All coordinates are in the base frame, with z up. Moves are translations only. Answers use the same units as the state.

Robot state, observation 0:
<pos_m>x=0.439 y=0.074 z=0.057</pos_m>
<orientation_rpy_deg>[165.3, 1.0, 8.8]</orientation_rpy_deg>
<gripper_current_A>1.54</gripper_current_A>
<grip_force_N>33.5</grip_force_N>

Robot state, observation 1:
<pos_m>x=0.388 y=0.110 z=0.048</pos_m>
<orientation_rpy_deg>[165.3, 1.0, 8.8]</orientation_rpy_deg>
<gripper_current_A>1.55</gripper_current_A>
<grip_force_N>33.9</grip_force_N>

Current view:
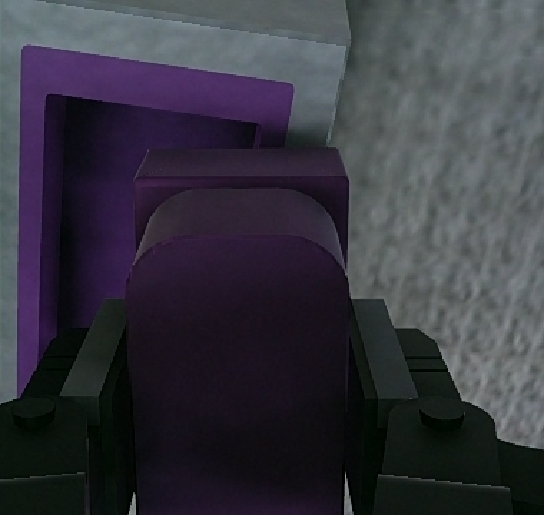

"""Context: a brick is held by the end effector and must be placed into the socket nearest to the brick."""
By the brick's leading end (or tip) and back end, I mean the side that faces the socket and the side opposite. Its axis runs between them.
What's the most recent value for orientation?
[165.3, 1.0, 8.8]
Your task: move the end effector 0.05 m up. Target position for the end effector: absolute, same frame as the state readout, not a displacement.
x=0.388 y=0.110 z=0.098
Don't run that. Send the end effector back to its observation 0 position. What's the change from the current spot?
x=0.051 y=-0.036 z=0.009
